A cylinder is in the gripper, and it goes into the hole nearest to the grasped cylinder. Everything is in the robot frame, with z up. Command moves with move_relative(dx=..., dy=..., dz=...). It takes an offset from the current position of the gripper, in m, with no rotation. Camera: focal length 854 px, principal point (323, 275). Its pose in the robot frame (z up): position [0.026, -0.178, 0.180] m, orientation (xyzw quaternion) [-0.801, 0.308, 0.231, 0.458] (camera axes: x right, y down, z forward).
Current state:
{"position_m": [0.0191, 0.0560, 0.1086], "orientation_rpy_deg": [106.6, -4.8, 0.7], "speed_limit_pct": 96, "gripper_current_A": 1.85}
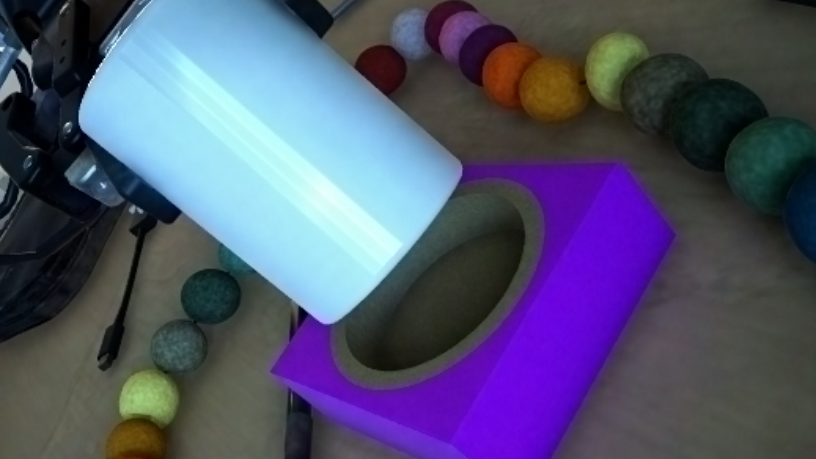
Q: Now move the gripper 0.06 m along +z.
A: move_relative(dx=0.0000, dy=0.0000, dz=0.0600)

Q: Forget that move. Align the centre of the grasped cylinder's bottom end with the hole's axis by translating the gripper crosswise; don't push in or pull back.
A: move_relative(dx=0.0007, dy=-0.0008, dz=0.0000)
